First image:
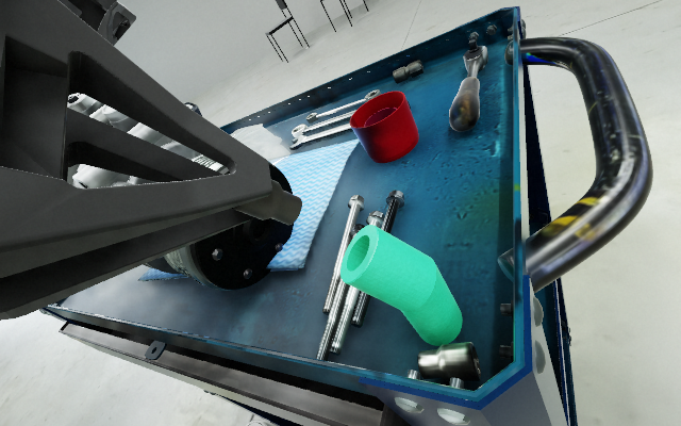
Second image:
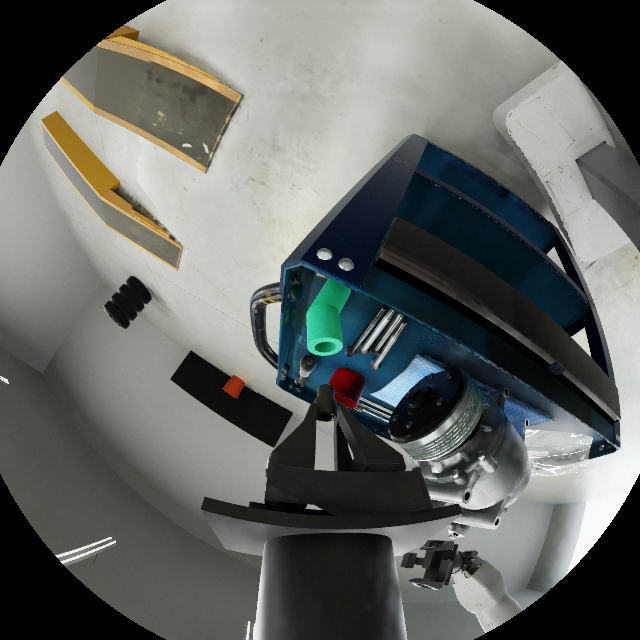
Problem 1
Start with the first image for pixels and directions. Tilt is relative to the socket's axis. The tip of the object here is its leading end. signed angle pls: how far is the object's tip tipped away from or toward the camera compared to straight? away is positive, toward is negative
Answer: +12°
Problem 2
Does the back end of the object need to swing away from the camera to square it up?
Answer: Yes
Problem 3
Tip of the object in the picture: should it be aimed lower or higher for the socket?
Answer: lower
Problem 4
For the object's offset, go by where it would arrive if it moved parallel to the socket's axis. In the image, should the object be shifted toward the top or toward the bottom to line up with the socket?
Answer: Toward the bottom
